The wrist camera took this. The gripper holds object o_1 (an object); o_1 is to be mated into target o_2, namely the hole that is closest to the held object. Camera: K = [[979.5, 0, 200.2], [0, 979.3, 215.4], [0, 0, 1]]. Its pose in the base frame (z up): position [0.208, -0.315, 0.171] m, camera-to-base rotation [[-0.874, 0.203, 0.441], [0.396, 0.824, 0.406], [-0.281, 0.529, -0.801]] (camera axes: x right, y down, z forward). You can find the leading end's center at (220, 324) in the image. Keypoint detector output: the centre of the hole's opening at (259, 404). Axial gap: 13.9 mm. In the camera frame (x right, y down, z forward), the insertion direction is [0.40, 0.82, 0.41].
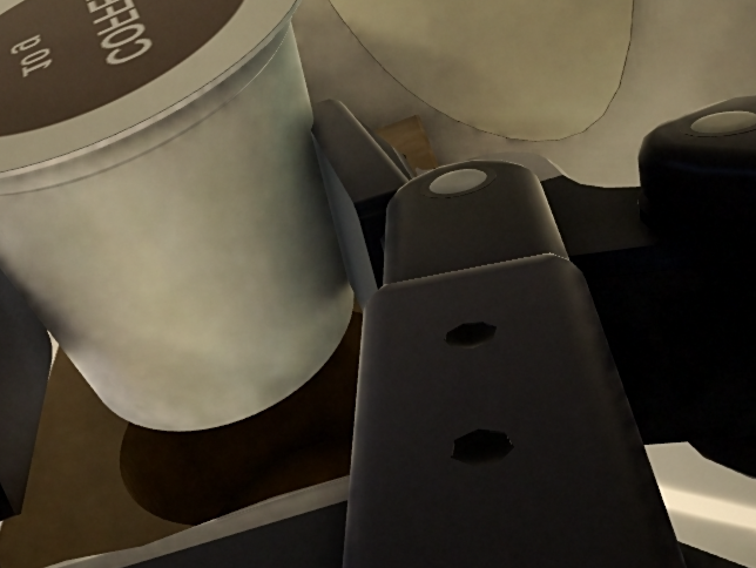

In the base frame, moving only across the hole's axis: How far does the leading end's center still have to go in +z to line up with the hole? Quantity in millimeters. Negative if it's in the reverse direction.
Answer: 0
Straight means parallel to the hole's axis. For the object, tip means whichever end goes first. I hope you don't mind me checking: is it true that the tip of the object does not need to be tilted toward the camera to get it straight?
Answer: No
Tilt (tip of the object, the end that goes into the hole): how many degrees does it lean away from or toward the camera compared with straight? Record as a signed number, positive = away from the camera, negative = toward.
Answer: 9.0°
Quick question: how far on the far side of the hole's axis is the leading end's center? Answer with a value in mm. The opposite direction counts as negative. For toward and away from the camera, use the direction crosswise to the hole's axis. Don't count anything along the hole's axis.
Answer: 0
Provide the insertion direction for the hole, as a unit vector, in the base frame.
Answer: [0.00, 1.00, 0.00]
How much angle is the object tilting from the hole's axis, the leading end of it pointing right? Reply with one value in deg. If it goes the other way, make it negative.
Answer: -0.8
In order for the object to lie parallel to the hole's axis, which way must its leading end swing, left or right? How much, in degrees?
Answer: 0.8 deg right
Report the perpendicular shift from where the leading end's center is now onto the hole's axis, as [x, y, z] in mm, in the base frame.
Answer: [-0.2, 0.0, 0.4]
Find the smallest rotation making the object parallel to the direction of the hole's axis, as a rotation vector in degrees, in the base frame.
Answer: [7, 0, 5]
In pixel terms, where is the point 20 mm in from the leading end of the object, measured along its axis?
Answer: (165, 208)
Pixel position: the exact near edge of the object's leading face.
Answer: (264, 414)
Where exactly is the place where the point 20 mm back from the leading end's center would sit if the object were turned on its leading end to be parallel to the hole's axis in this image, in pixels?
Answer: (157, 199)
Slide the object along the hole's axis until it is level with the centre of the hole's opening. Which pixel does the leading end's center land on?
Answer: (259, 403)
